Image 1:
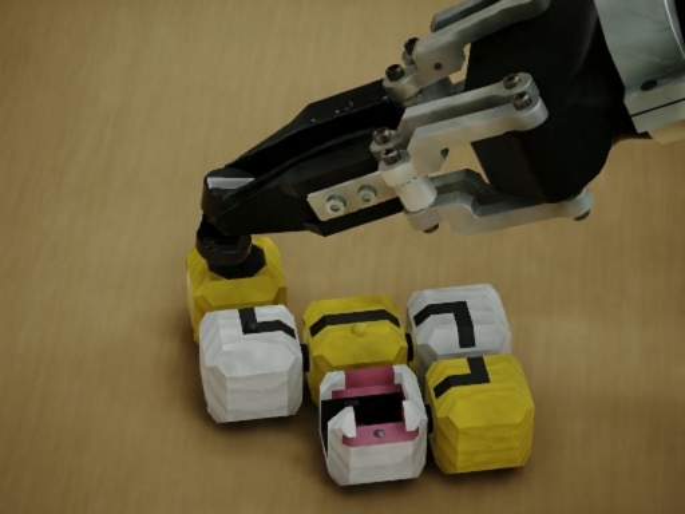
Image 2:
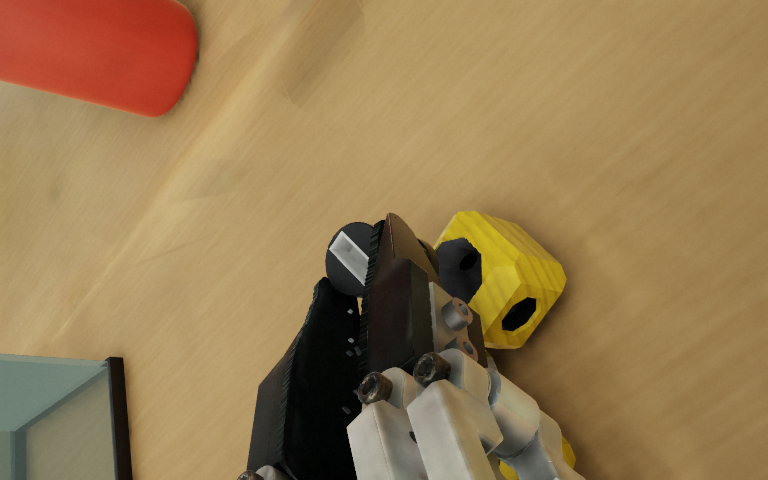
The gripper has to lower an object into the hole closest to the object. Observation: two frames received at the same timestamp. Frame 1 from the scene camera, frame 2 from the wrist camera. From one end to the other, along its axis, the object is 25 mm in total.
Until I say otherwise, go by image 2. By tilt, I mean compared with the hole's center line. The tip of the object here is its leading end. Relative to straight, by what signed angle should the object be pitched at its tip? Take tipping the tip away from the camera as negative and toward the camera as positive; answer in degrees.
+10°
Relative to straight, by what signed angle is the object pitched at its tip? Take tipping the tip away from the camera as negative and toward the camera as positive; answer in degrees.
-10°
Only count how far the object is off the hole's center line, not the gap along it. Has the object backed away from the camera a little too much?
Yes
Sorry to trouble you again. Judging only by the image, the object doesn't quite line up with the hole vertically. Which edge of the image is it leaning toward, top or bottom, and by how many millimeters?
Bottom, 1.6 mm
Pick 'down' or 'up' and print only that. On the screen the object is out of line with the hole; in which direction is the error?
down
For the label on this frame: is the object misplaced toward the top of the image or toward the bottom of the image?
Bottom
